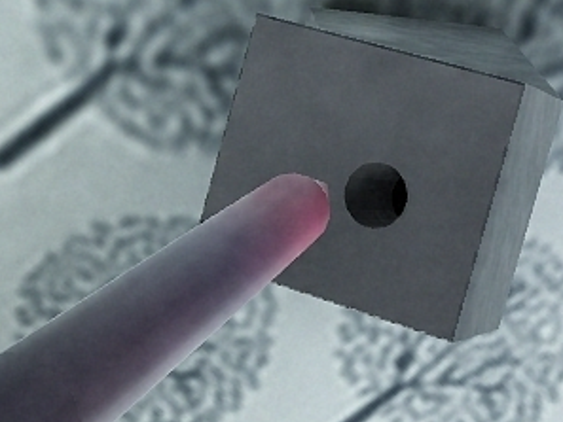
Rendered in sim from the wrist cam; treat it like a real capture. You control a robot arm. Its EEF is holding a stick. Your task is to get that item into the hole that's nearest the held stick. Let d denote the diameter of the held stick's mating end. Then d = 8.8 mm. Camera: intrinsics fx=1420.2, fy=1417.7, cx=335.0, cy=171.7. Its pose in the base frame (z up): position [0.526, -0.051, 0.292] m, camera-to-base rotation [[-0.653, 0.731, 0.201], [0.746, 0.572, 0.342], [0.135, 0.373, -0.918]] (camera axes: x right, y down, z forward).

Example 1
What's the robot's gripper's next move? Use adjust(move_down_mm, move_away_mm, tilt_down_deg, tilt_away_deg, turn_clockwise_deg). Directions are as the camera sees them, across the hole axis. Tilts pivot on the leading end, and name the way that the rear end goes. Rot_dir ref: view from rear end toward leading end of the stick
adjust(0.3, -0.2, -10, 9, 0)

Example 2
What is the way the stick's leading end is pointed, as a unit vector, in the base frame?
[-0.03, 0.39, -0.92]

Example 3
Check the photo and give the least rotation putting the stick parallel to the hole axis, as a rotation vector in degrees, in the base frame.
[13, -2, -1]

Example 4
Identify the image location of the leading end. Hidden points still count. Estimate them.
(320, 189)

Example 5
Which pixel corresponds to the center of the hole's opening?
(375, 195)

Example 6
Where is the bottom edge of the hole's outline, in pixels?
(373, 228)

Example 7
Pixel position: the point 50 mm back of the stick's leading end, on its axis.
(214, 270)

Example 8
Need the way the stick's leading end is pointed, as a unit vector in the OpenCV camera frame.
[0.19, -0.14, 0.97]

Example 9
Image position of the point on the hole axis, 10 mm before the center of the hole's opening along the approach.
(353, 193)

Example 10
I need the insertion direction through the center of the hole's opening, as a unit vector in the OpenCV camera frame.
[0.33, 0.04, 0.94]

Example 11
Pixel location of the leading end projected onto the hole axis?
(321, 191)

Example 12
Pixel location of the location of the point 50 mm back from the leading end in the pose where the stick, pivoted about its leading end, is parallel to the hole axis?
(141, 175)

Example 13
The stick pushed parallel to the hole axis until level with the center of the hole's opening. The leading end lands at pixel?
(374, 193)
